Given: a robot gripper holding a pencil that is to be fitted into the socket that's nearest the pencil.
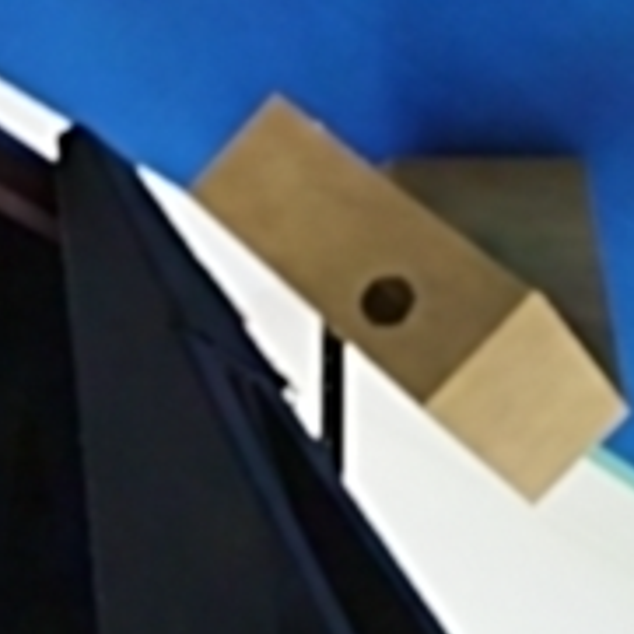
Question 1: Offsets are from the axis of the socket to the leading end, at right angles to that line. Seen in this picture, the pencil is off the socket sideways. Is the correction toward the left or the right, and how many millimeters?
Toward the right, 15.6 mm
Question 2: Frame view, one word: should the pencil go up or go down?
up
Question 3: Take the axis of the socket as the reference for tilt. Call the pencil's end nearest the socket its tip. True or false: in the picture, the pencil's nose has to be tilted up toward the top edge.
False
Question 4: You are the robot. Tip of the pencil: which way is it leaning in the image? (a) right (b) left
b
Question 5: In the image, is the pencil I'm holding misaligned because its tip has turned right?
No
